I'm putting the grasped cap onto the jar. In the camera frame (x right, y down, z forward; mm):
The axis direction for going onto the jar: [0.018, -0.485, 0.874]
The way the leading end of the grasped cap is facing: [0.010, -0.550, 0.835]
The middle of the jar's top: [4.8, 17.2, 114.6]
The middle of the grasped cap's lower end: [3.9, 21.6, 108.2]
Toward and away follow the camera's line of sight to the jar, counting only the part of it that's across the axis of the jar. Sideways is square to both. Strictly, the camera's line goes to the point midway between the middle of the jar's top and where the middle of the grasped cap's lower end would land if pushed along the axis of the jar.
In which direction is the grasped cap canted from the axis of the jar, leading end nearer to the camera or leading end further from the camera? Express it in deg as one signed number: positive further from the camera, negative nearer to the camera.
-4

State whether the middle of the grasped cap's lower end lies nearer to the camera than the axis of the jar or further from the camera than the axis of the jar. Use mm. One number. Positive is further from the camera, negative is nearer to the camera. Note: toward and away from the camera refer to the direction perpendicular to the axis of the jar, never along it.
+0.7

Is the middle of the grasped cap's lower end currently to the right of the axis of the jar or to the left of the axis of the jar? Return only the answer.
Left
